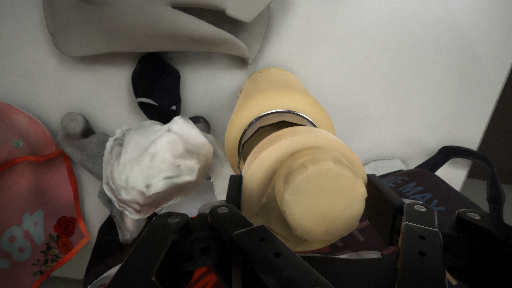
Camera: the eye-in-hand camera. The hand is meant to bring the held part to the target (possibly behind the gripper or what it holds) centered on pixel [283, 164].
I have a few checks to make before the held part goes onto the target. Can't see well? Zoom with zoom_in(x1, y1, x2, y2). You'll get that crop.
zoom_in(180, 98, 370, 288)
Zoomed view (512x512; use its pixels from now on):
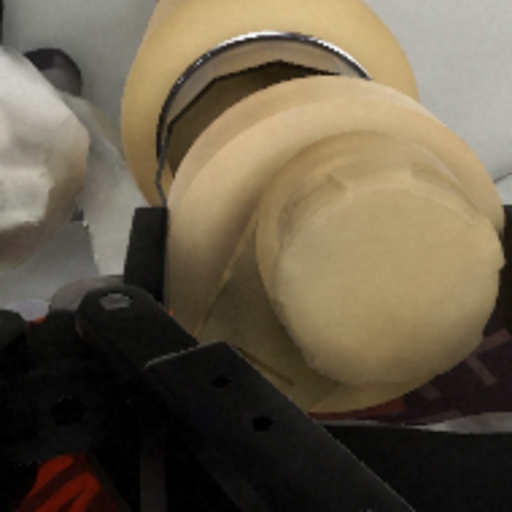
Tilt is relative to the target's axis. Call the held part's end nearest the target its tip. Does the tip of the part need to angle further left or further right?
Further right
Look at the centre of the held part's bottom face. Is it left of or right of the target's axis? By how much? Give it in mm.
7.1 mm right
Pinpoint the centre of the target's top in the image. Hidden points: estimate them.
[279, 179]
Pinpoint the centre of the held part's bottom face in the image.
[318, 225]
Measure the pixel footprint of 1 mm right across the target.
3.9
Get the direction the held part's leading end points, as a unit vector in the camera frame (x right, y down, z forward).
[-0.05, -0.29, 0.95]
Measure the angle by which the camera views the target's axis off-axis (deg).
23.5
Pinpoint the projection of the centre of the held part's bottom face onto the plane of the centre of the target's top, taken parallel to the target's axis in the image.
[307, 179]
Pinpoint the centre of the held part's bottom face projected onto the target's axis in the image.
[286, 225]
